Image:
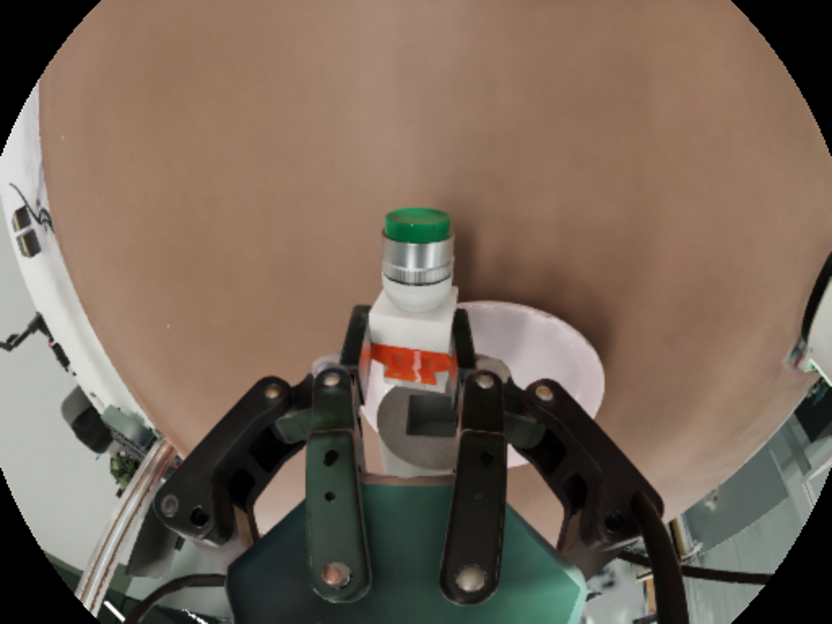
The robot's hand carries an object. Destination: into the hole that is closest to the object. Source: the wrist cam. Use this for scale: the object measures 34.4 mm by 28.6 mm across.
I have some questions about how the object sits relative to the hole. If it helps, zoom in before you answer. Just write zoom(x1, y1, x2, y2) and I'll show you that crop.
zoom(210, 150, 600, 540)
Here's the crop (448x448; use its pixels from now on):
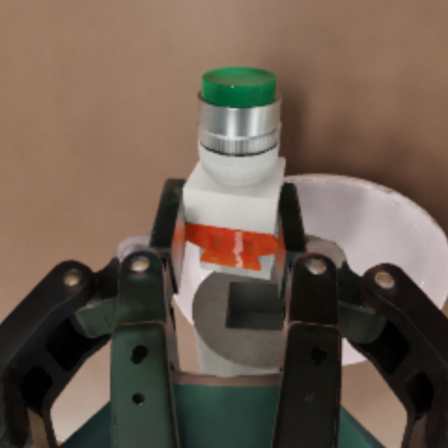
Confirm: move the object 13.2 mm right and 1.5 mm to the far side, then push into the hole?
Not yet. Turn the object 8° counterclockwise, as seen from its back end. Then make that move, and push it straight in.
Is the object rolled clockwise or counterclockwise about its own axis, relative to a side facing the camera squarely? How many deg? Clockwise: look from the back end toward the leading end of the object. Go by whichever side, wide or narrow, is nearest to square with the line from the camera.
clockwise, 11°
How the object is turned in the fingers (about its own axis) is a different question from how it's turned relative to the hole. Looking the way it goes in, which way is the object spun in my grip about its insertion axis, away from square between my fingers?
Clockwise
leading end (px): (236, 266)
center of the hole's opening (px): (263, 305)
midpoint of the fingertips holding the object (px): (232, 203)
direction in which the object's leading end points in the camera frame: [-0.01, 0.83, 0.56]
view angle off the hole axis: 38°
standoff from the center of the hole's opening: 28.9 mm
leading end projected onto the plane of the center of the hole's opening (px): (236, 306)
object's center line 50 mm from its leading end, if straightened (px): (238, 165)
